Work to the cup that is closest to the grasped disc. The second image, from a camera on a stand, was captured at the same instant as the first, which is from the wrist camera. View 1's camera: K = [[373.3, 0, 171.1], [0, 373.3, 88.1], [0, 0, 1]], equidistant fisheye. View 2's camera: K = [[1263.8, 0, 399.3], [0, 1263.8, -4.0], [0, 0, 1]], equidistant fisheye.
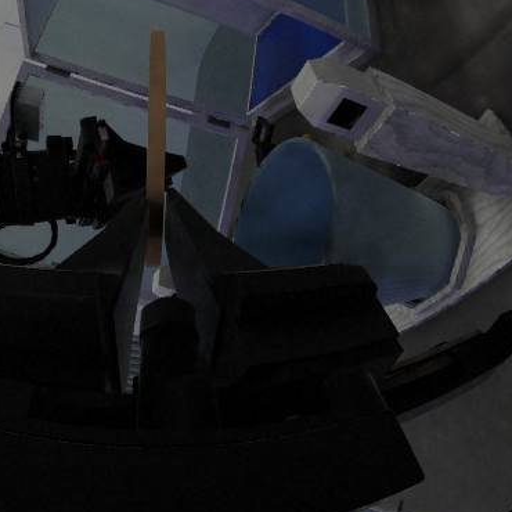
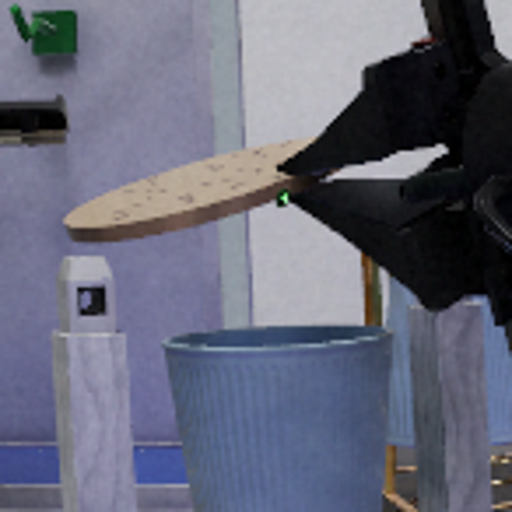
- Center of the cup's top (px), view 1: (273, 228)
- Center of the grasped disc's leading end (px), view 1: (159, 147)
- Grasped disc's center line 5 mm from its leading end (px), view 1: (149, 147)
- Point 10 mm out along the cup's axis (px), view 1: (253, 224)
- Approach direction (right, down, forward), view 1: [0.94, 0.30, 0.16]
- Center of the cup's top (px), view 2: (278, 335)
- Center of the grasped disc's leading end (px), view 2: (210, 194)
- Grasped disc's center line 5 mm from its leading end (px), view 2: (206, 182)
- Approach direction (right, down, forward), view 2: [0.06, 0.98, -0.17]
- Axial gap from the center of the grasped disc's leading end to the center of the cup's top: 52 mm
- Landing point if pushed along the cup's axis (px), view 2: (217, 330)
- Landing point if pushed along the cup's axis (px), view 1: (255, 174)
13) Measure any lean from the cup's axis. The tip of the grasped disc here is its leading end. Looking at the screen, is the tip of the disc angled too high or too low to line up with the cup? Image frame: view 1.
Too high
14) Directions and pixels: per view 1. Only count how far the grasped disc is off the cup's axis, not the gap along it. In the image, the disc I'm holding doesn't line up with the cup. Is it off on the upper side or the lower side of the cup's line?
upper
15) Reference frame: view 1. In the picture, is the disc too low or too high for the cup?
It's too high in the picture.
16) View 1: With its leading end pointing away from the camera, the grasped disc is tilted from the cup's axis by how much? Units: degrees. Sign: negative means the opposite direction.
-9
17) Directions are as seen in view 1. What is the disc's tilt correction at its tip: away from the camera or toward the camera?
The tip needs 9° away from the camera.
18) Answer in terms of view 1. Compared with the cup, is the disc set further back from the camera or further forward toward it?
Further back
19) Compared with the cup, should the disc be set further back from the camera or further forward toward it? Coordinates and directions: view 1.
Further forward
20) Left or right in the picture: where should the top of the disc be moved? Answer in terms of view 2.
Right
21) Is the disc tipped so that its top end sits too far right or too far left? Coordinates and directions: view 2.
left
